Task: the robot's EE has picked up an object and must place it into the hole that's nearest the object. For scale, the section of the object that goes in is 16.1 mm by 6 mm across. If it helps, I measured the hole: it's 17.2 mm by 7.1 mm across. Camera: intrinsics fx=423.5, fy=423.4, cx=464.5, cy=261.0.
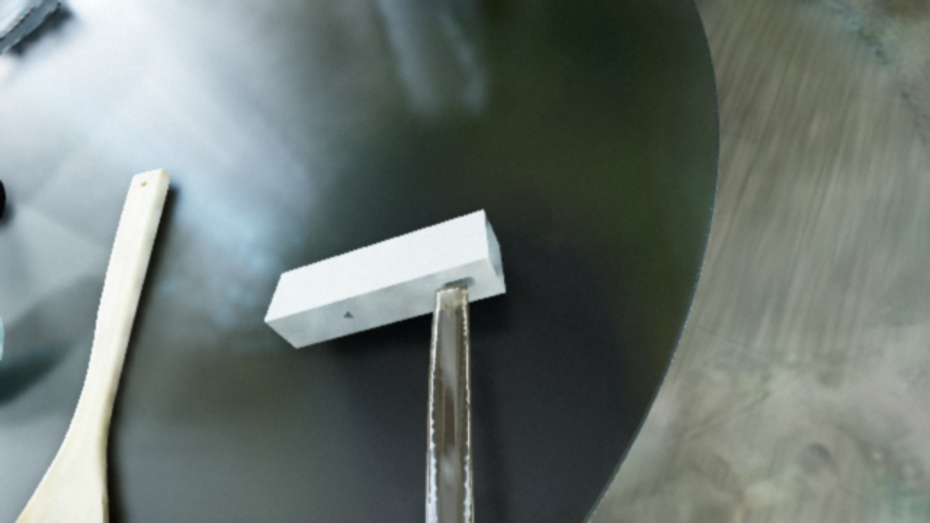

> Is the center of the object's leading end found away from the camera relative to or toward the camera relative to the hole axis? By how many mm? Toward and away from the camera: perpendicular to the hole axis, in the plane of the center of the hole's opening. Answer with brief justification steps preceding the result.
Leading end at (451, 289), hole at (458, 284)
Gap along the axis ≈ 4.7 mm
Pushed straight in, it lands at (451, 281)
Its miss has a component of 3.3 px toward the camera
Scale that way ≈ 1.41 px/mm
Offset = 3.3 / 1.41 = 2.3 mm
So: toward, 2.3 mm
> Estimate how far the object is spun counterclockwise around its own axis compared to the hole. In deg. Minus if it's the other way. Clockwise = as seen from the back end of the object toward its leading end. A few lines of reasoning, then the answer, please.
Across its leading end, its midline runs from (435, 291) to (467, 286)
Matched to the hole, that would run from (436, 293) to (466, 284)
So it's rolled about 8° clockwise
So: -8
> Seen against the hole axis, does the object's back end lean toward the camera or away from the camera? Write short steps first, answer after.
Leading end at (451, 289)
50 mm back along its center line: (450, 377)
If it were straight, that would be at (452, 385)
The difference has a component of 7.3 px toward the camera
At about 1.34 px/mm, that's 7.3 / 1.34 = 5.4 mm
Its back end leans asin(5.4 / 50) = 6° that way, so its leading end points away from the camera
So: toward
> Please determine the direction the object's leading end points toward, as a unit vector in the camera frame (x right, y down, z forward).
[-0.02, -0.62, 0.78]
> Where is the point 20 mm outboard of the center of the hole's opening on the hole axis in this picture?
(459, 317)
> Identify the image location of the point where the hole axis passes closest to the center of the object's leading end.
(458, 292)
